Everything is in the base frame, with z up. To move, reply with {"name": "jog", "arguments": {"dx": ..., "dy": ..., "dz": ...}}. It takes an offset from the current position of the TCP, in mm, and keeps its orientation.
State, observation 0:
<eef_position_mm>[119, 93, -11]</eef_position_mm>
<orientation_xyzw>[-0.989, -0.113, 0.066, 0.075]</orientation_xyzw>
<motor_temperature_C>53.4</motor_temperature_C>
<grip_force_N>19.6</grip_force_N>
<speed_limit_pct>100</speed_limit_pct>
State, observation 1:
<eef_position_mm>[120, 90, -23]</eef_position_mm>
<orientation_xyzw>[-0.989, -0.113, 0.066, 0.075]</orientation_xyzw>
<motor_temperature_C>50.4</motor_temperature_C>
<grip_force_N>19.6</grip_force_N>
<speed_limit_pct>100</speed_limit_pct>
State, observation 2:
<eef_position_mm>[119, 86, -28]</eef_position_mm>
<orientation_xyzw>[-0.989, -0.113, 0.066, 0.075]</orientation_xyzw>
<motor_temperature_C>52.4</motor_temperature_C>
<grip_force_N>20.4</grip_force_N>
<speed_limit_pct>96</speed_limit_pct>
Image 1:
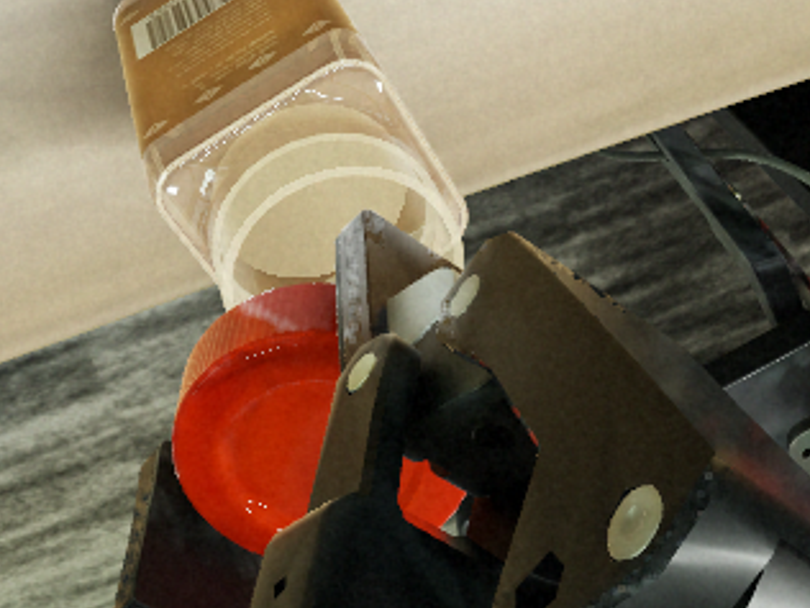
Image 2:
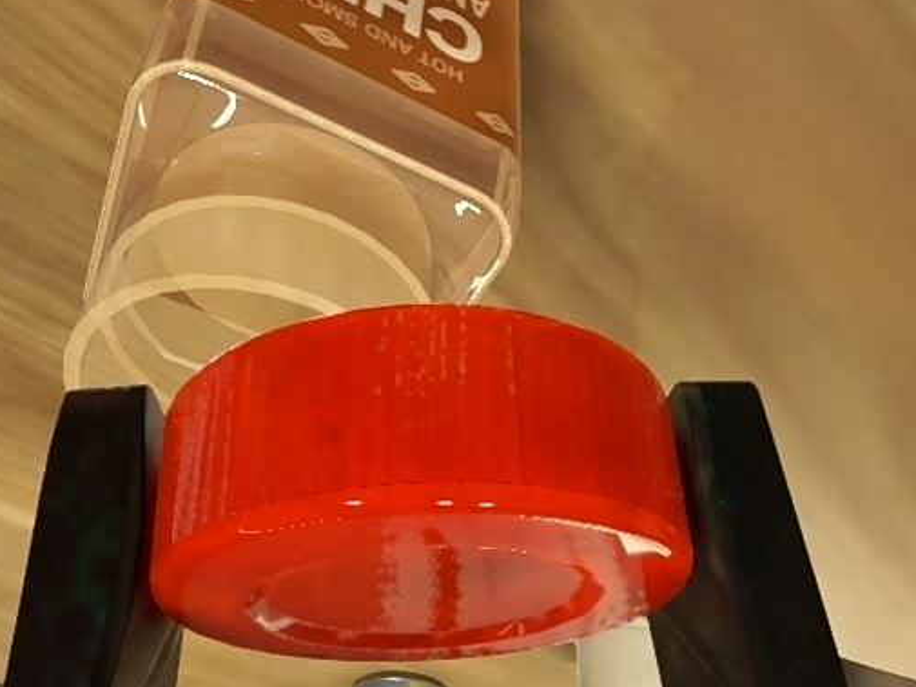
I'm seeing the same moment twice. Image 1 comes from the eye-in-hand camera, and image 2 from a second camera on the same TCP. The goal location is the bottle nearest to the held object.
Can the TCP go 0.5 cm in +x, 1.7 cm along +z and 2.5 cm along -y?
{"name": "jog", "arguments": {"dx": 5, "dy": -25, "dz": 17}}

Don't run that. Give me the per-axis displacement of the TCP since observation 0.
[0, -7, -17]

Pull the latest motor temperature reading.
52.4 C
